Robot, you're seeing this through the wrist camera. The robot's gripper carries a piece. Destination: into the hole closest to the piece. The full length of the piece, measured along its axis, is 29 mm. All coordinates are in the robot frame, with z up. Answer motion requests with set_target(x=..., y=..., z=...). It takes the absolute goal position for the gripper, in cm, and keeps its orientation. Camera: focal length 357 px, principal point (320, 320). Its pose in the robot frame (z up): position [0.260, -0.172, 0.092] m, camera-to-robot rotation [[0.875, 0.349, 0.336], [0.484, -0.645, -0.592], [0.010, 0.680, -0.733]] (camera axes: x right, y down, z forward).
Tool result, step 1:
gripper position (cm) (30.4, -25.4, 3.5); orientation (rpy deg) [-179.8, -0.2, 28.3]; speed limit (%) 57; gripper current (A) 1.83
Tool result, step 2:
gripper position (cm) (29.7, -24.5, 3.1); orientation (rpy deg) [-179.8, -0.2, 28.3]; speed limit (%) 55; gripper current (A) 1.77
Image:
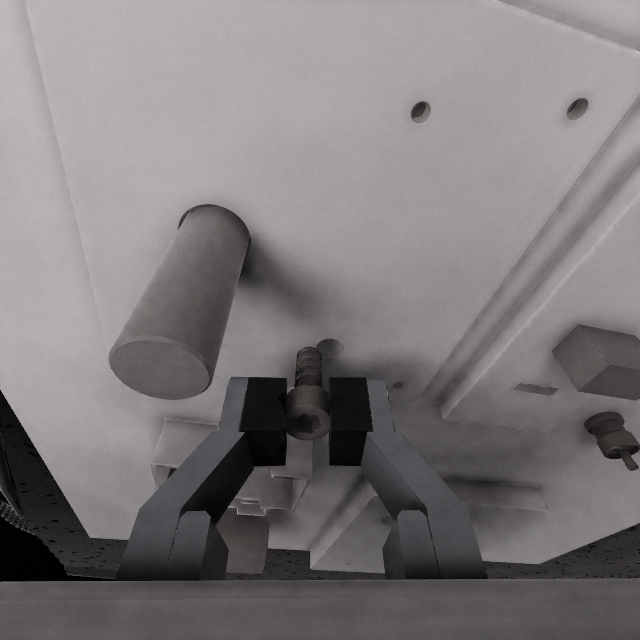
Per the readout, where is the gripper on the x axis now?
29.7 cm
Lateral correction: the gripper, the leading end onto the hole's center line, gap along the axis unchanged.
set_target(x=30.2, y=-24.0, z=3.1)
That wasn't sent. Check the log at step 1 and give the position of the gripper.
(30.4, -25.4, 3.5)
